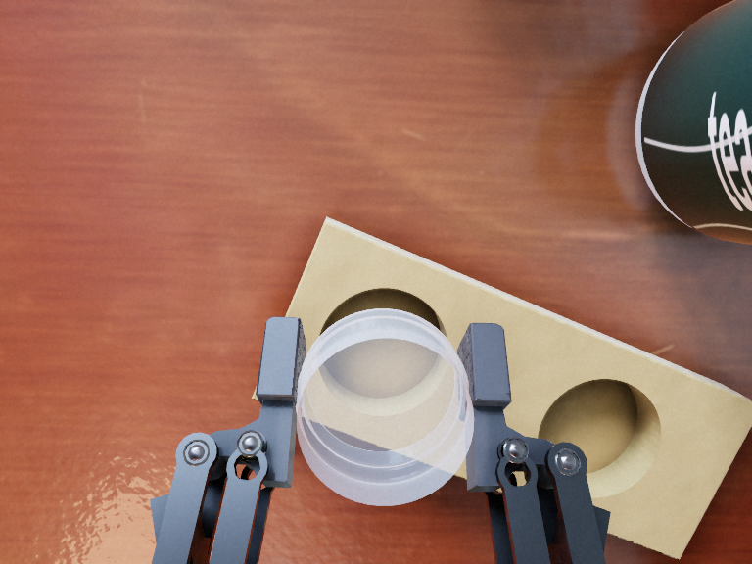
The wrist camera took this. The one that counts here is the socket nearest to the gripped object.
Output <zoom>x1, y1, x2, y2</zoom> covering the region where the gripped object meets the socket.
<zoom>180, 200, 500, 520</zoom>
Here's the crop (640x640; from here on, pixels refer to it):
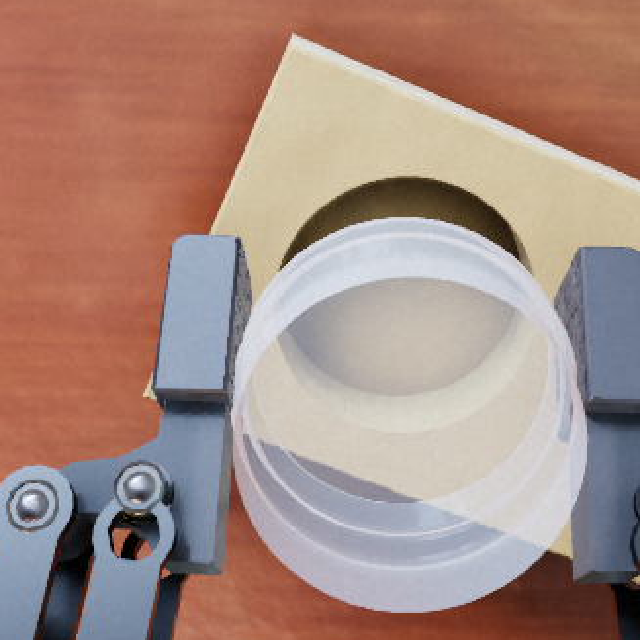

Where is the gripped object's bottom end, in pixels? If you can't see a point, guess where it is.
(401, 363)

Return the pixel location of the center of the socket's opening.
(406, 306)

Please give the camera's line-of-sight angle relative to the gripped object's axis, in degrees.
19°

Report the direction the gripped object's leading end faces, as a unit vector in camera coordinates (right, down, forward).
[-0.03, -0.17, 0.99]

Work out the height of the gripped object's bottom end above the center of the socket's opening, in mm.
33 mm

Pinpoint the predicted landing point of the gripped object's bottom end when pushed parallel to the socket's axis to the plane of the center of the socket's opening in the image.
(386, 287)

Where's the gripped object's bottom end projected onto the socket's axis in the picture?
(425, 387)

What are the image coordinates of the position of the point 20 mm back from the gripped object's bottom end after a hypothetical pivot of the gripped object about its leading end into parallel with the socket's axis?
(414, 430)

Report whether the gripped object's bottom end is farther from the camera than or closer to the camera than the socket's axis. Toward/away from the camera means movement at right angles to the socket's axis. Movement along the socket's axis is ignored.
closer

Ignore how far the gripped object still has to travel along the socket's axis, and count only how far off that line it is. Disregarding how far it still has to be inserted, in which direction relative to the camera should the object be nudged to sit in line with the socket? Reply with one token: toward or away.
away
